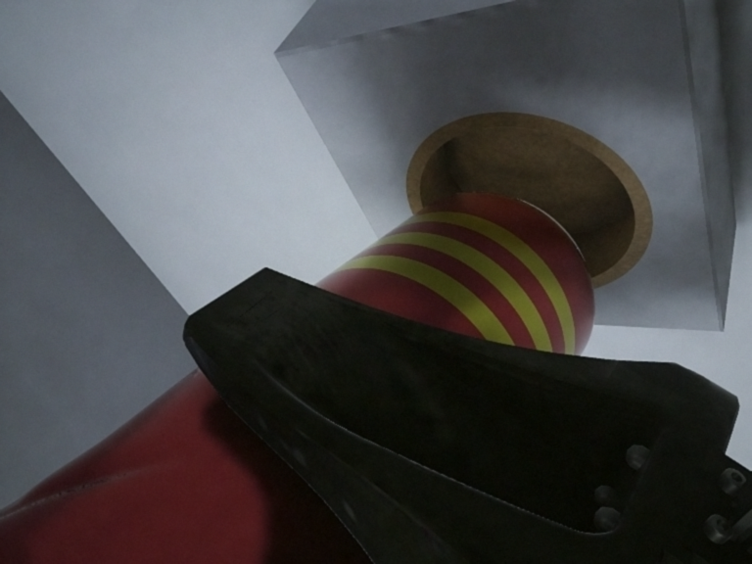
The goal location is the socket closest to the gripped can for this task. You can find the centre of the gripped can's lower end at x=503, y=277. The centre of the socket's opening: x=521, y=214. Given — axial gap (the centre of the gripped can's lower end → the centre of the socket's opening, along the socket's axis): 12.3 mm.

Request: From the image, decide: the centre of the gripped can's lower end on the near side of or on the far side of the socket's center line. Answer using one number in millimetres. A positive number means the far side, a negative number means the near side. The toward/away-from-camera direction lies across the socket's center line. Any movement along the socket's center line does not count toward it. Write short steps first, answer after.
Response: Leading end at x=503, y=277, socket at x=521, y=214
Gap along the axis ≈ 12.3 mm
Pushed straight in, it lands at x=515, y=245
Its miss has a component of 32.1 px to the far side
Scale that way ≈ 2.41 px/mm
Offset = 32.1 / 2.41 = 13.3 mm
=> 13.3
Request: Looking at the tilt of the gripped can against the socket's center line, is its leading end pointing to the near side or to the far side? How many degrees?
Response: Far side, 18 deg
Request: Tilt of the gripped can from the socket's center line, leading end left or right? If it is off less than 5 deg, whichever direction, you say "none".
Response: Right
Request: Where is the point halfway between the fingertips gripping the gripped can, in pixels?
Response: x=206, y=421
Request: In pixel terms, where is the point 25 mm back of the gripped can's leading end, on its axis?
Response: x=461, y=320
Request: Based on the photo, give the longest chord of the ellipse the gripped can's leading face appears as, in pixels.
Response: 182 px
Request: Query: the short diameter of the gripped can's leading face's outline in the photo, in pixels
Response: 146 px
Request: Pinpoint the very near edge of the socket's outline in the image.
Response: x=550, y=133
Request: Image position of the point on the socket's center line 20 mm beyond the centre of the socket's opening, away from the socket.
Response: x=501, y=268
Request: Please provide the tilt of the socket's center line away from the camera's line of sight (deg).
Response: 47 deg
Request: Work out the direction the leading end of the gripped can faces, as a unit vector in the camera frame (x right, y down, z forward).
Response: [0.55, -0.43, 0.71]
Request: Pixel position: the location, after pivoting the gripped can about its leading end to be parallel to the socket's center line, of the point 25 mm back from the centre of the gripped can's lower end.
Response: x=477, y=350
